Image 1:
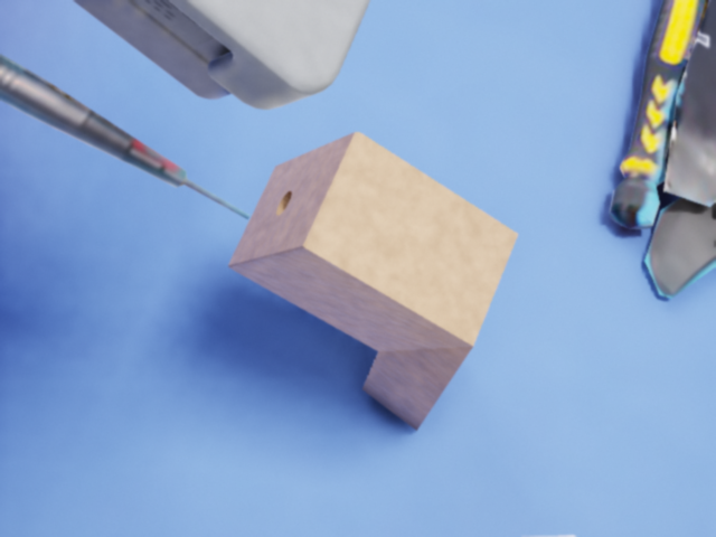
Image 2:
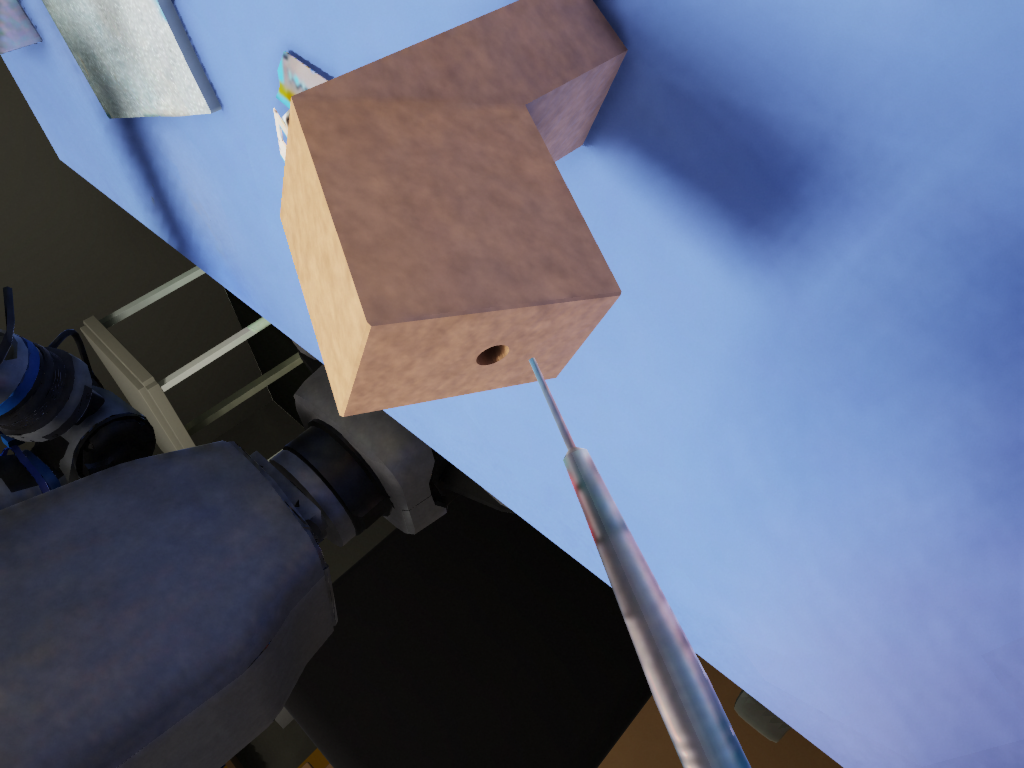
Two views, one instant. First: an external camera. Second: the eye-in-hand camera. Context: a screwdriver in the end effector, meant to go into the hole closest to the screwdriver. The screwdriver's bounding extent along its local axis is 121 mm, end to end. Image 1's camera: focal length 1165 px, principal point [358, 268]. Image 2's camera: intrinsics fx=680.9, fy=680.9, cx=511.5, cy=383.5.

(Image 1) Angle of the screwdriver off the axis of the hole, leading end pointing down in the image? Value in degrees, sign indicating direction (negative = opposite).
-1
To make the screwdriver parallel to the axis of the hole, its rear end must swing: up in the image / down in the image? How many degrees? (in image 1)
up, 1°
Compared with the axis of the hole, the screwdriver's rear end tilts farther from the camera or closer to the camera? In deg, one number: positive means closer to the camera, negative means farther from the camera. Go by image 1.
0
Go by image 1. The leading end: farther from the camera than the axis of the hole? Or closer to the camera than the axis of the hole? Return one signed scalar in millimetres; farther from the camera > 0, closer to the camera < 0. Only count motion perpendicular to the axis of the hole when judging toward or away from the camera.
1.1
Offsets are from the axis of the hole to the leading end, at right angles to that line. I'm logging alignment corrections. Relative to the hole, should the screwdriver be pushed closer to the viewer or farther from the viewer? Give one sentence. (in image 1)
It should be pushed closer to the viewer.
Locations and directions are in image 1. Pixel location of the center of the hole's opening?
[284, 203]
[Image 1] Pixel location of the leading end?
[248, 217]
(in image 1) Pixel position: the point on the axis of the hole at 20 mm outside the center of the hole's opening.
[215, 162]
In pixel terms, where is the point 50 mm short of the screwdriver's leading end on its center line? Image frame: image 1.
[66, 114]
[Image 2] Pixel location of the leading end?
[531, 359]
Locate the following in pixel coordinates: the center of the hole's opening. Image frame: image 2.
[492, 355]
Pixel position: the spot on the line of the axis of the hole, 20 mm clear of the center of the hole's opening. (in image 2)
[531, 450]
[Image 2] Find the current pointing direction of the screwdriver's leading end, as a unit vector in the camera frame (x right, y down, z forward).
[-0.37, -0.85, 0.38]
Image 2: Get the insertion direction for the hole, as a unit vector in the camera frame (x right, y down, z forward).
[-0.36, -0.86, 0.38]
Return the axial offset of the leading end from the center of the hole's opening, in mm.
5.6 mm
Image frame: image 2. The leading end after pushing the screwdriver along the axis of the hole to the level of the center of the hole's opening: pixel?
[520, 333]
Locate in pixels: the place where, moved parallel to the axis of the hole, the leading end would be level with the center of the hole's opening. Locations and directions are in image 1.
[267, 228]
